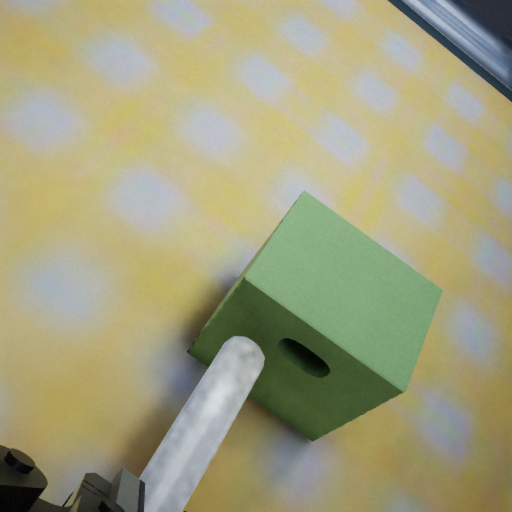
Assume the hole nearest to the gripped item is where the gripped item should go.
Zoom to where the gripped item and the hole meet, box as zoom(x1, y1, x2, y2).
zoom(180, 190, 460, 470)
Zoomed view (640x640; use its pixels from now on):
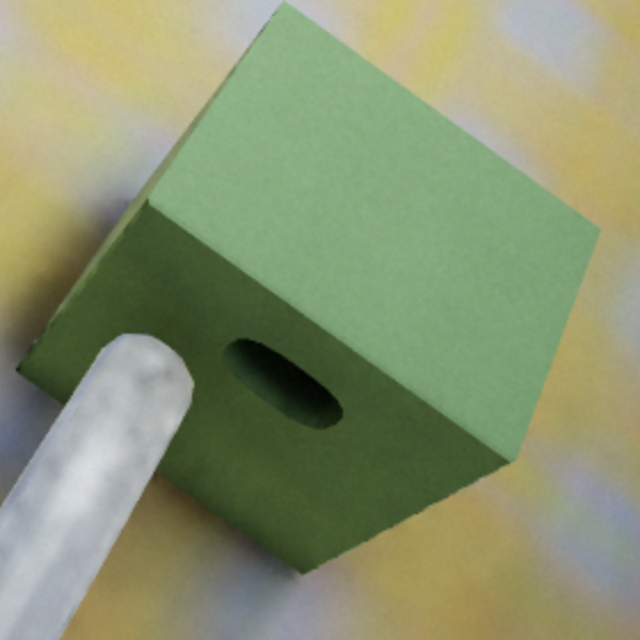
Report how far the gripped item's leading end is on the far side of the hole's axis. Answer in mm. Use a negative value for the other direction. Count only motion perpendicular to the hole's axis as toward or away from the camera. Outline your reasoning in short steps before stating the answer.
Leading end at [165, 347], hole at [281, 384]
Gap along the axis ≈ 7.7 mm
Pushed straight in, it lands at [189, 307]
Its miss has a component of 20.5 px nearer to the camera
Scale that way ≈ 3.81 px/mm
Offset = 20.5 / 3.81 = 5.4 mm
Answer: -5.4
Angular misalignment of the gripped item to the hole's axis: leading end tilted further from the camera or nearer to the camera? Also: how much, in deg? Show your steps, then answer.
If it were straight, the gripped item would be seen about 59° from end-on
It's seen about 60° from end-on
Its rear end leans 60 - 59 = 1° further from the camera, so its leading end points nearer to the camera
Answer: 1 degree nearer
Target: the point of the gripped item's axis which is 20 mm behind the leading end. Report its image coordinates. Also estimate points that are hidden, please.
[92, 461]
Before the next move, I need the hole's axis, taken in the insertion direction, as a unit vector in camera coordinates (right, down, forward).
[0.45, -0.65, 0.62]
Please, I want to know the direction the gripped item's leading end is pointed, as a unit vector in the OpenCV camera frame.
[0.47, -0.65, 0.61]
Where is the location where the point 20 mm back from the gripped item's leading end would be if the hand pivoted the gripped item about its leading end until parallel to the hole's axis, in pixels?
[94, 462]
